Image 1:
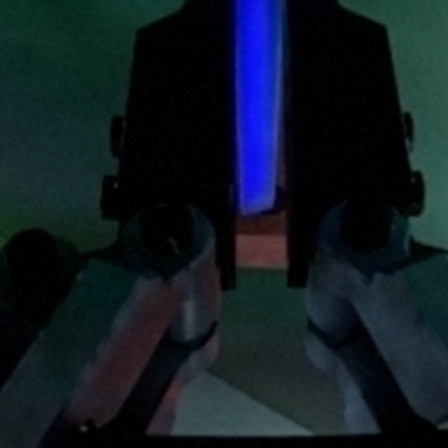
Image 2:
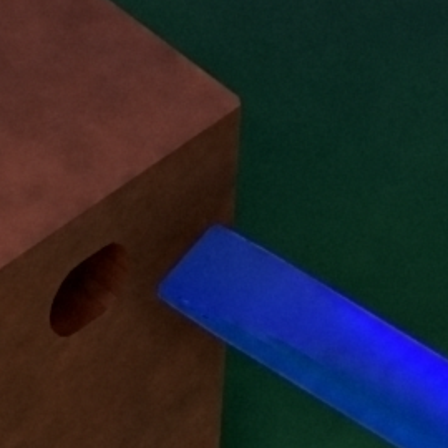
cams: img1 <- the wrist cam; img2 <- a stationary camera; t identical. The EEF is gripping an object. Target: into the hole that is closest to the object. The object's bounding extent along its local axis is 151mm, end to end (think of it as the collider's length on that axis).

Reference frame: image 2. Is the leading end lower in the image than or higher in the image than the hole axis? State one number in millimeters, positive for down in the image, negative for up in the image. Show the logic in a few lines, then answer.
Leading end at [185, 258], hole at [89, 290]
Gap along the axis ≈ 6.9 mm
Pushed straight in, it lands at [128, 214]
Its miss has a component of 83.2 px up in the image
Scale that way ≈ 11.79 px/mm
Offset = 83.2 / 11.79 = 7.1 mm
Answer: -7.1
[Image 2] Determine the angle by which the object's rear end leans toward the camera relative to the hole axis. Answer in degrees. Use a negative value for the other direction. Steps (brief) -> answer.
If it were straight, the object would be seen about 62° from end-on
It's seen about 65° from end-on
Its rear end leans 65 - 62 = 3° away from the camera, so its leading end points toward the camera
Answer: -3
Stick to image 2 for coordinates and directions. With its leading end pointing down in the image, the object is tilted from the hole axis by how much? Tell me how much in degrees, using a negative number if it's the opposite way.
6
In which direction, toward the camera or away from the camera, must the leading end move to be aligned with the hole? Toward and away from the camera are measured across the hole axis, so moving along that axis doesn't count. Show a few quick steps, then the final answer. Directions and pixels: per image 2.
Image 2: leading end at [185, 258], hole at [89, 290]
Image 1: leading end at [257, 210], hole at [270, 199]
Let g be the gap along the axis, d the offset away from image 2's camera, and s the offset downward in image 2
s ≈ -7.1 mm
In image 2 it looks 4.7 mm out along the axis: 0.88 g + 0.48 d = 4.7
In image 1 it looks -2.3 mm across the axis (right is positive): -0.78 d + 0.63 s = -2.3
Solving: g = 6.9 mm, d = -2.8 mm
Answer: away
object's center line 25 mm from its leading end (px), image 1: [257, 170]
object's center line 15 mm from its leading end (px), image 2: [324, 343]
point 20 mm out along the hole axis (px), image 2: [255, 419]
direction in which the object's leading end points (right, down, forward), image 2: [-0.77, -0.49, 0.40]
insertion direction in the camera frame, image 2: [-0.70, -0.55, 0.45]
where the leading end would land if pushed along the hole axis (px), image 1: [254, 220]
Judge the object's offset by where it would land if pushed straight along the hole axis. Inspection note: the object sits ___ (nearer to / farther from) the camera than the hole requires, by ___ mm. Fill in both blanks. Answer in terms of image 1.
Nearer to, 7.2 mm
